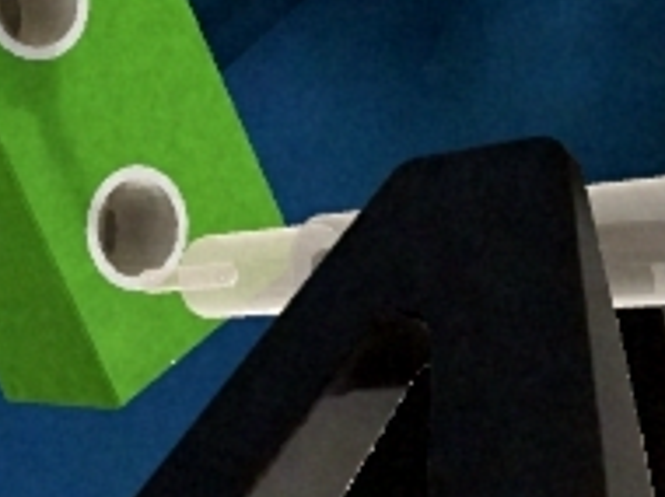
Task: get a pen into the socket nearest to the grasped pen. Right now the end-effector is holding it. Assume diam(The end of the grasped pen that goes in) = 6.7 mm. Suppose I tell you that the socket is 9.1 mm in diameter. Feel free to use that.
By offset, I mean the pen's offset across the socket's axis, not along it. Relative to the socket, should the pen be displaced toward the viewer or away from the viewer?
Away from the viewer
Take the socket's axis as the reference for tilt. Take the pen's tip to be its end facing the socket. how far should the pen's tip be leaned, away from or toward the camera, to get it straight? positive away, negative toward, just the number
+4°
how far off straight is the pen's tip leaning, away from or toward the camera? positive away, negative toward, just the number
-4°
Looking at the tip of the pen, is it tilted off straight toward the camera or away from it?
Toward
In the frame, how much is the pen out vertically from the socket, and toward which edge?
4.9 mm, toward the bottom edge
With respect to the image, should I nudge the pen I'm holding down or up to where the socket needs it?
up
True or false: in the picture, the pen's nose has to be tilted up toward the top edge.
True
